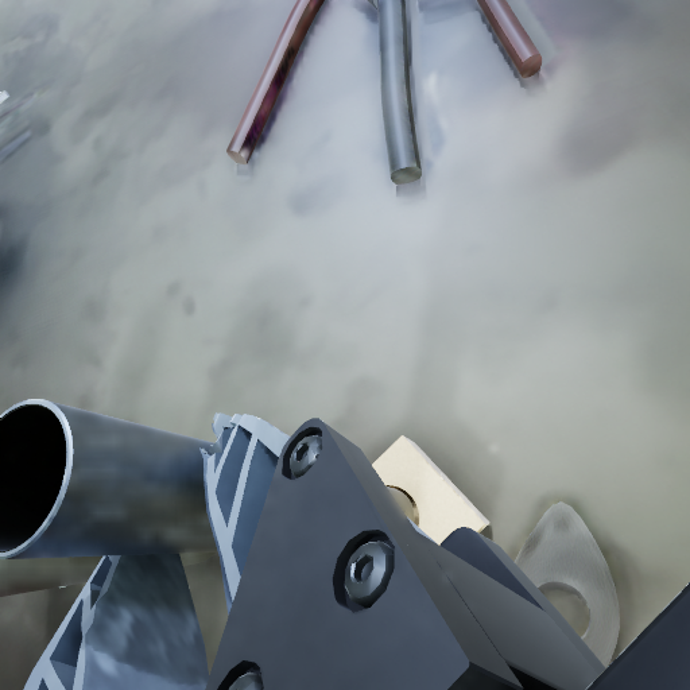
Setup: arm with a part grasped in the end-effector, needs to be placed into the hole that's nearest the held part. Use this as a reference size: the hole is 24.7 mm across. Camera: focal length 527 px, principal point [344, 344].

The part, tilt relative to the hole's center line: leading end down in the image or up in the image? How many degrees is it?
Down, 2.7°
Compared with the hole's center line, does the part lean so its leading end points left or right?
Right
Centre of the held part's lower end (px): [387, 516]
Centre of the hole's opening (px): [388, 517]
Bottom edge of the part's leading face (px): [388, 546]
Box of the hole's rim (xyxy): [358, 485, 419, 550]
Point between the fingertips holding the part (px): [188, 458]
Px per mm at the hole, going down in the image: 2.6
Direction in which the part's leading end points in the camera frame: [0.40, 0.32, 0.86]
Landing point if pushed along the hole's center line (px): [389, 516]
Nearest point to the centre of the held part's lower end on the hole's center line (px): [387, 517]
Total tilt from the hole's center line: 7.0°
